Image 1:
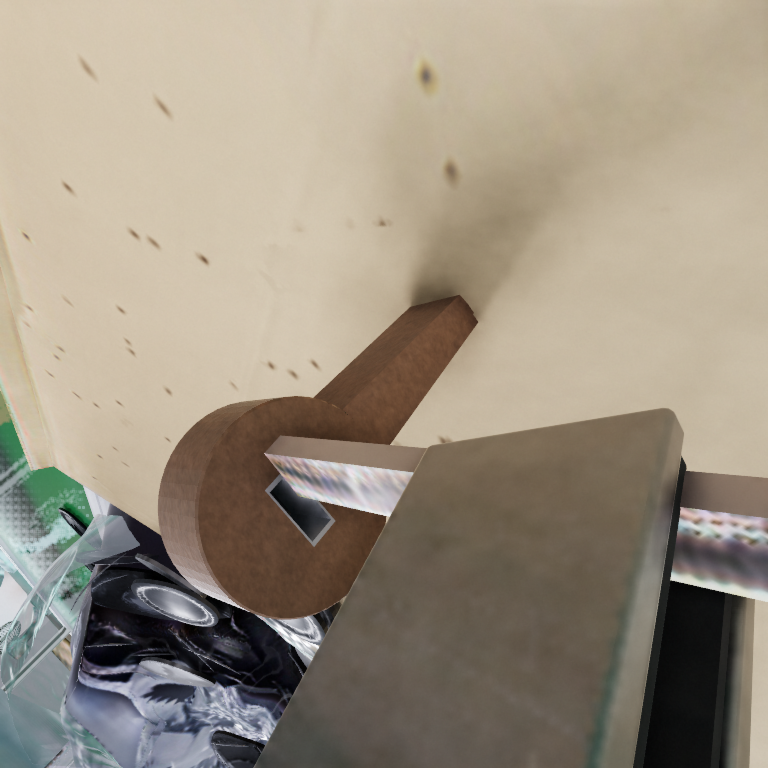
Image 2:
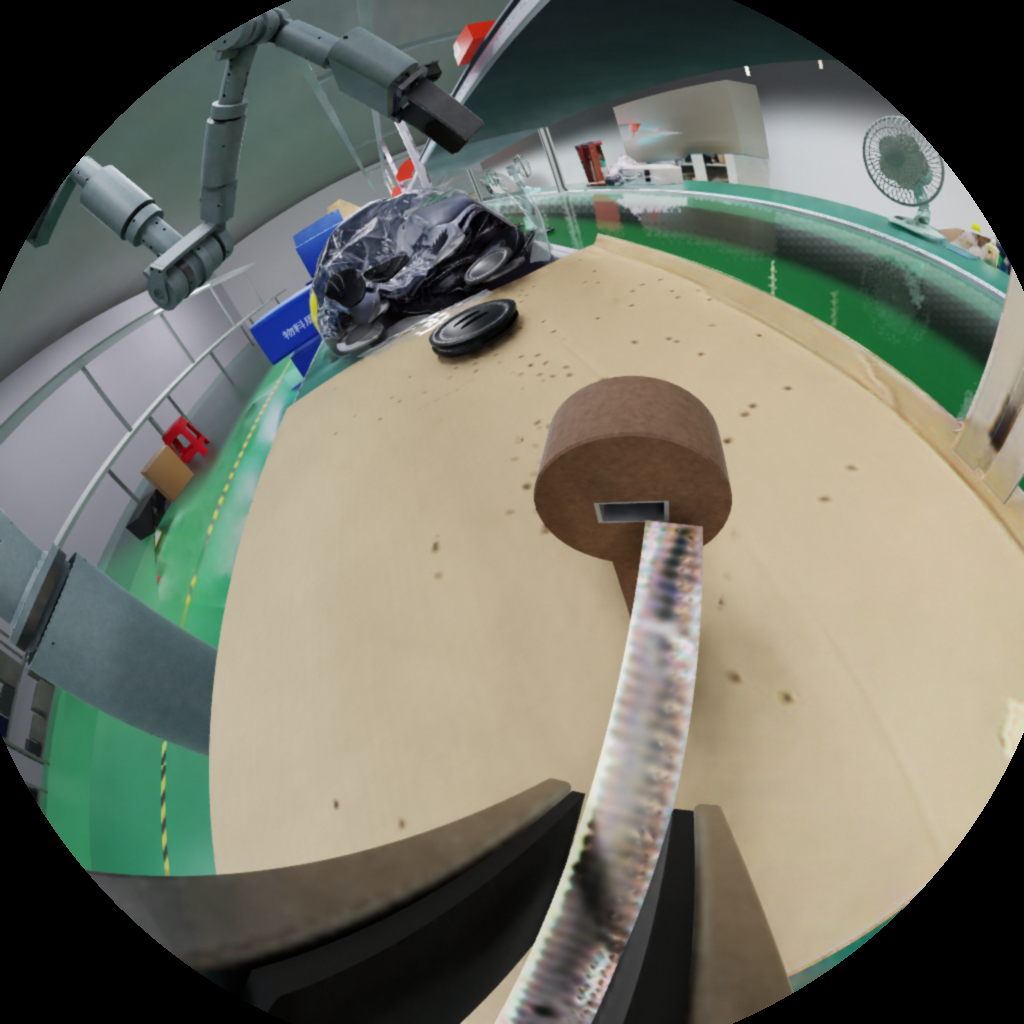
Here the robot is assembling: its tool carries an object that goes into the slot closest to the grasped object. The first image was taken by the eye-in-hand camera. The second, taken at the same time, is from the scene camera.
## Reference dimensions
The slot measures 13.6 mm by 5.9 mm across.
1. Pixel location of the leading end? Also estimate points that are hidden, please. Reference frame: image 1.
(287, 465)
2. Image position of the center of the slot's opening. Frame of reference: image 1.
(301, 506)
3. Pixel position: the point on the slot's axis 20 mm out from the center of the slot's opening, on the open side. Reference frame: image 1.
(361, 513)
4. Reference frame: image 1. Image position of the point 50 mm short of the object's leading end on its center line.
(484, 499)
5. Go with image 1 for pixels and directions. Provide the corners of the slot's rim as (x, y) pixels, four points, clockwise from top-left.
(289, 470), (331, 519), (312, 541), (269, 492)
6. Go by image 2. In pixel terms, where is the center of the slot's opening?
(632, 512)
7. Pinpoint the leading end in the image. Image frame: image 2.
(674, 527)
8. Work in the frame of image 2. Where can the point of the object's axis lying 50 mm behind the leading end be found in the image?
(633, 785)
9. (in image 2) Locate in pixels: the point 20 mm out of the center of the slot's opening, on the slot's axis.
(626, 599)
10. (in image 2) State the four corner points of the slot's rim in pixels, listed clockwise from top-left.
(598, 504), (664, 502), (664, 520), (602, 521)
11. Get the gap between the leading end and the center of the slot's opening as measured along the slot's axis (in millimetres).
2.5 mm
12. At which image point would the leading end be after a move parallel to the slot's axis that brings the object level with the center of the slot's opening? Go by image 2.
(674, 517)
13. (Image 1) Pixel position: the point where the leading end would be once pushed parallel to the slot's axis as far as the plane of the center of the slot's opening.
(280, 465)
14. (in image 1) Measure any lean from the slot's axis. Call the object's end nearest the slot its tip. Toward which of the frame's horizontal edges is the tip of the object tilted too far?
Toward the top edge
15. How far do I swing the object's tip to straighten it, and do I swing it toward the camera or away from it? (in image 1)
3°, away from the camera
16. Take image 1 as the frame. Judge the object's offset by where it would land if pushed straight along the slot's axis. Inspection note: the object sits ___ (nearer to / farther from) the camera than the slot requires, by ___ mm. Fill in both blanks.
Nearer to, 5.4 mm
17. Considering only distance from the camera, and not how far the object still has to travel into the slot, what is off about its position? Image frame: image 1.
It is too close to the camera
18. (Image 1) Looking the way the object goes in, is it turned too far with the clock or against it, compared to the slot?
Against it
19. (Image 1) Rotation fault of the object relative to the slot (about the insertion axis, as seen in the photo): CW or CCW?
CCW
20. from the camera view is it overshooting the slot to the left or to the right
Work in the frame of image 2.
to the right
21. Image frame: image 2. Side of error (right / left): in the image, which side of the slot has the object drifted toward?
Right
